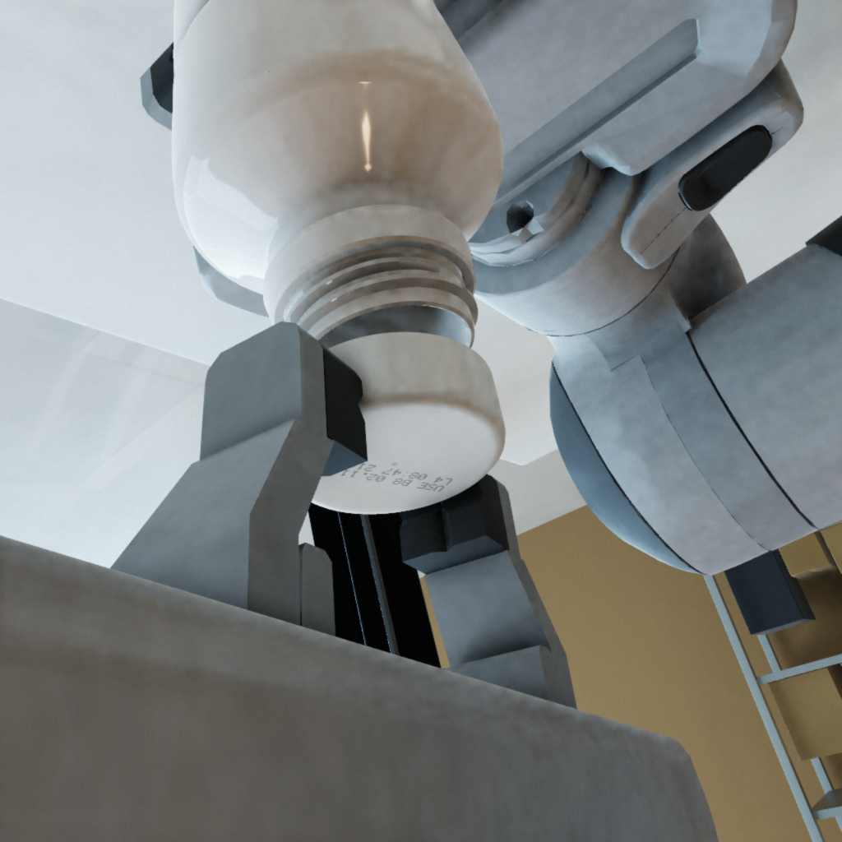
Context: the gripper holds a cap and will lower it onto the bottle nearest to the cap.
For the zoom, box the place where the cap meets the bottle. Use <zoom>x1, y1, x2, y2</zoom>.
<zoom>190, 230, 540, 580</zoom>
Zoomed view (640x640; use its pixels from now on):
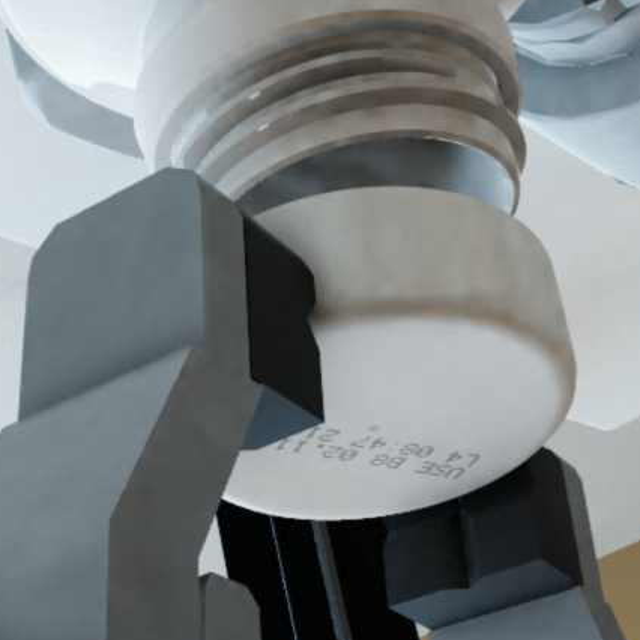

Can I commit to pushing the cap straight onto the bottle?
No. Tilt the cap's rear end 4° right and 8° to the far side, pivoting on its leading end. Move the cap 2.4 mm right. Then slide it straight on.

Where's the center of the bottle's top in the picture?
(362, 231)

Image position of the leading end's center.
(358, 314)

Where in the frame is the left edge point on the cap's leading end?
(163, 354)

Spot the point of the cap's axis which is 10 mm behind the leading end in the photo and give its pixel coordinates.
(373, 402)

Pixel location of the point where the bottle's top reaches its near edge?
(340, 138)

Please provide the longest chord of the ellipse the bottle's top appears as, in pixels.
336

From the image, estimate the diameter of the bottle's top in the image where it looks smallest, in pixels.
170

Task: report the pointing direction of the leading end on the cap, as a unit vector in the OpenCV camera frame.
[-0.16, -0.82, 0.55]

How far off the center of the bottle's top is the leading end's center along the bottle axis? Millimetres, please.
8.8 mm

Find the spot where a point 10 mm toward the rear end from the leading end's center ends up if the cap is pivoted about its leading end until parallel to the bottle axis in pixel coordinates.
(381, 407)

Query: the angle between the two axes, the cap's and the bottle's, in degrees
9
